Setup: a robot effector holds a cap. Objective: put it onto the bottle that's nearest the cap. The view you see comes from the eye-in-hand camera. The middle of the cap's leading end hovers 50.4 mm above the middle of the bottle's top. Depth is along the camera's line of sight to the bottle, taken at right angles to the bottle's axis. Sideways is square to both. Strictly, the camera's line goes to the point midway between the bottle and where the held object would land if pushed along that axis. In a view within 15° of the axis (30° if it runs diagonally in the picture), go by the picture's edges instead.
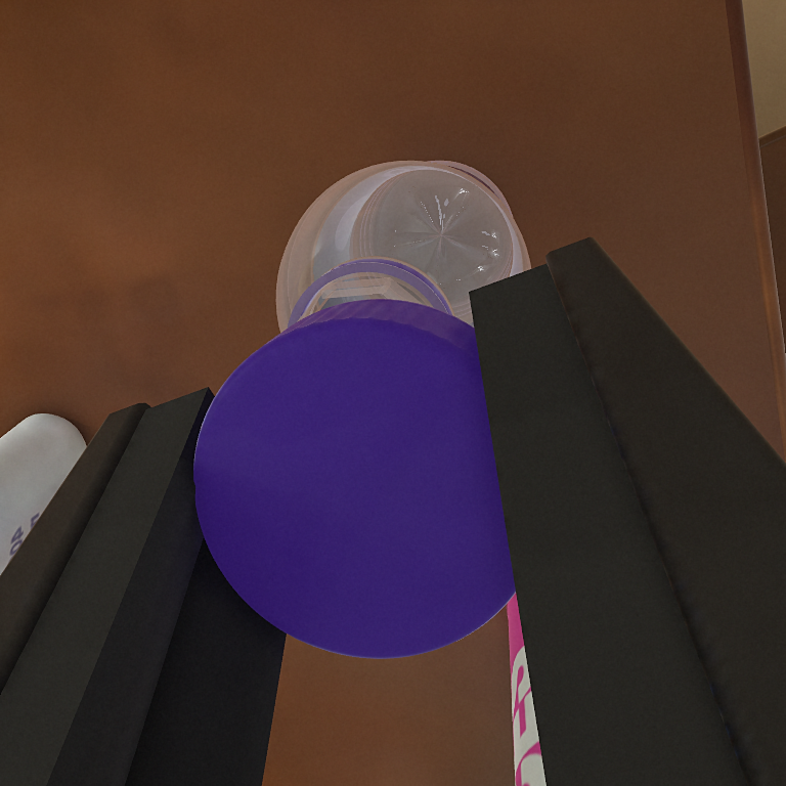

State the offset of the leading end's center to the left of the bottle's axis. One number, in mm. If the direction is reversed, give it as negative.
-8.1
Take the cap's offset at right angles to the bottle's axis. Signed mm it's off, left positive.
-8.1 mm
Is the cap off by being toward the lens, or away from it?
Toward the lens, 7.8 mm.
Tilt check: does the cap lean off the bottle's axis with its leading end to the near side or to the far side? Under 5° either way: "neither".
neither
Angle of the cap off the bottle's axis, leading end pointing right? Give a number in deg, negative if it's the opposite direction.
+4
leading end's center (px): [383, 459]
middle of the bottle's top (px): [361, 361]
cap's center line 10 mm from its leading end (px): [364, 494]
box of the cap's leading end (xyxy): [231, 299, 546, 604]
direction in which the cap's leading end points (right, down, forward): [0.16, -0.23, 0.96]
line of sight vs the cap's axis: 21°
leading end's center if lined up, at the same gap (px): [283, 485]
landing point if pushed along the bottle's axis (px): [424, 343]
